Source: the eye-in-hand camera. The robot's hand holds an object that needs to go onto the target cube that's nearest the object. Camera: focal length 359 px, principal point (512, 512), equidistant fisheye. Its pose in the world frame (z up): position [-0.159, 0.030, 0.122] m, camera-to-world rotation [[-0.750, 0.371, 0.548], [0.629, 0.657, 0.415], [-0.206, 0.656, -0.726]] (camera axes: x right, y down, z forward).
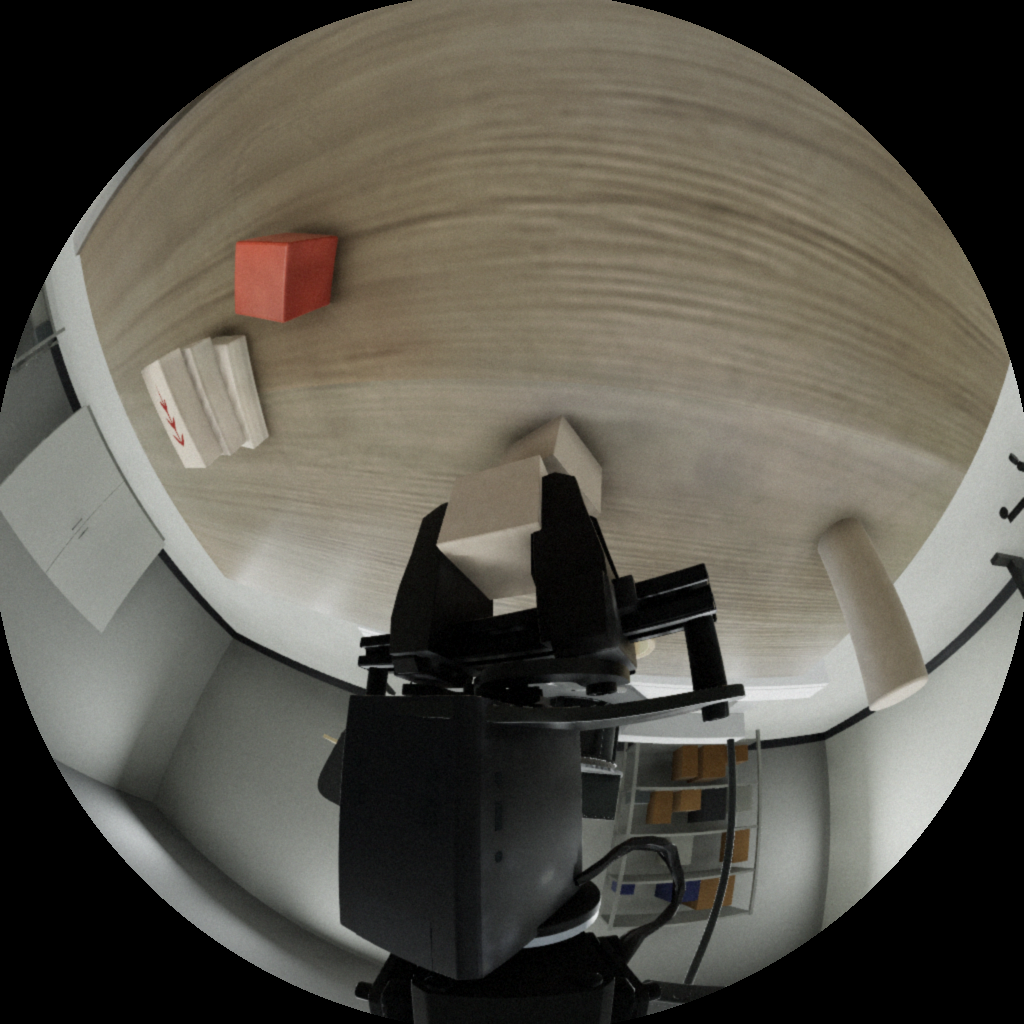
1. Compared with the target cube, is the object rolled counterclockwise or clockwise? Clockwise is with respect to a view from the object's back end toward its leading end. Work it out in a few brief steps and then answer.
Across its leading end, its midline runs from (474, 508) to (554, 489)
Matched to the target cube, that would run from (481, 517) to (547, 478)
So it's rolled about 19° clockwise
Answer: Clockwise

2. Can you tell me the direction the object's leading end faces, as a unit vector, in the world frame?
[0.08, -0.11, -0.99]

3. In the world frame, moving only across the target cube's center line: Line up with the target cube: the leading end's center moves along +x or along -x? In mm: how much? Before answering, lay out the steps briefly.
Move right ≈ 10.4 mm, along [-0.65, 0.76, 0.00]
Move to the far side ≈ 2.1 mm, along [0.76, 0.65, 0.00]
x: 10.4 × -0.65 + 2.1 × 0.76 = -5.2 mm
Answer: -x, 5.2 mm

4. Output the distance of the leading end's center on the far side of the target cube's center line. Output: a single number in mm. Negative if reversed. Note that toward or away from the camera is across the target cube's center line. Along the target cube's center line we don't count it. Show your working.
Leading end at (512, 499), target cube at (543, 502)
Gap along the axis ≈ 4.9 mm
Pushed straight on, it lands at (515, 490)
Its miss has a component of 4.7 px to the near side
Scale that way ≈ 2.24 px/mm
Offset = 4.7 / 2.24 = 2.1 mm
Answer: -2.1

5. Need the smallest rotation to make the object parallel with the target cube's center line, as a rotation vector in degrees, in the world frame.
[6, 5, 0]

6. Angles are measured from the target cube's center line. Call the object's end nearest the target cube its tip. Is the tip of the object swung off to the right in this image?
No.

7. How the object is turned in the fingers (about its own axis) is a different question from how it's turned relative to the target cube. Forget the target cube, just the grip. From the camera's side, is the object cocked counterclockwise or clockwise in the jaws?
clockwise

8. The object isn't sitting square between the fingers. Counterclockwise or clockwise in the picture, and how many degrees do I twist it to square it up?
Counterclockwise, 7°

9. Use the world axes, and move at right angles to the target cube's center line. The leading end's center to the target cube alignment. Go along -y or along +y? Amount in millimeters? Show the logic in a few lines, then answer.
Move right ≈ 10.4 mm, along [-0.65, 0.76, 0.00]
Move to the far side ≈ 2.1 mm, along [0.76, 0.65, 0.00]
y: 10.4 × 0.76 + 2.1 × 0.65 = 9.3 mm
Answer: +y, 9.3 mm

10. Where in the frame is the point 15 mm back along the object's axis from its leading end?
(509, 532)

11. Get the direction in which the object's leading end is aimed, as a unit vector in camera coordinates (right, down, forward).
[0.07, -0.69, 0.72]

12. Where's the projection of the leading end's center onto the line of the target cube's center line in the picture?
(541, 511)
